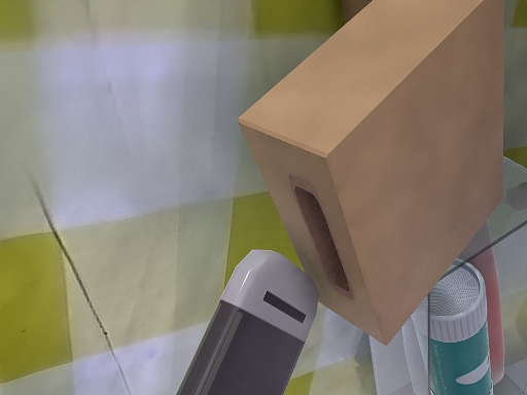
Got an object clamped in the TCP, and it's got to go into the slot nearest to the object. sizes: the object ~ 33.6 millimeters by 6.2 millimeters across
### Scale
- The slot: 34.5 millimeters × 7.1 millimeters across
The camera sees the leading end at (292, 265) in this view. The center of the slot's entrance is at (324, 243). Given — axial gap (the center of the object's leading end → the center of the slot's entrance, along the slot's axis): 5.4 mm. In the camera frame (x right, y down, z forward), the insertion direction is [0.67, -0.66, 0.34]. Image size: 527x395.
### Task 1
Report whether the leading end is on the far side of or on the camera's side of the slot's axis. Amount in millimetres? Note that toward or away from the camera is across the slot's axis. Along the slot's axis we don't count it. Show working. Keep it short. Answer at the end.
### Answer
Leading end at (292, 265), slot at (324, 243)
Gap along the axis ≈ 5.4 mm
Pushed straight in, it lands at (307, 249)
Its miss has a component of 15.6 px away from the camera
Scale that way ≈ 1.52 px/mm
Offset = 15.6 / 1.52 = 10.3 mm
Answer: 10.3 mm to the far side
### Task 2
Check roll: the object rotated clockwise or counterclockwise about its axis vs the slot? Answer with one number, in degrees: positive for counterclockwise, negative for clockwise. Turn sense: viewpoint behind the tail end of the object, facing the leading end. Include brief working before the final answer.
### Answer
Across its leading end, its midline runs from (283, 262) to (301, 268)
Matched to the slot, that would run from (283, 262) to (301, 268)
So it's rolled about 0°
Answer: 0
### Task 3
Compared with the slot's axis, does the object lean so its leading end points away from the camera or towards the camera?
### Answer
towards
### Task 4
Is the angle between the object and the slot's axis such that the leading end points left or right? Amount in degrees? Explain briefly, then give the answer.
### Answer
Leading end at (292, 265)
20 mm back along its center line: (256, 347)
If it were straight, that would be at (231, 329)
The difference has a component of 30.5 px right
At about 4.62 px/mm, that's 30.5 / 4.62 = 6.6 mm
Its tail end leans asin(6.6 / 20) = 19° that way, so its leading end points left
Answer: 19° left
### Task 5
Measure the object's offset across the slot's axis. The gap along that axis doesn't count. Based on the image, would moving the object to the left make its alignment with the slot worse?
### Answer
Yes
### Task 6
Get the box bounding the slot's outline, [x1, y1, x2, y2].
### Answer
[290, 183, 352, 294]
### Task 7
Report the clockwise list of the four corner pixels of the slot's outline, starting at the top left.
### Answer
(290, 183), (317, 196), (352, 294), (329, 280)
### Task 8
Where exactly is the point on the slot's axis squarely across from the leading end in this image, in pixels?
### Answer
(308, 261)
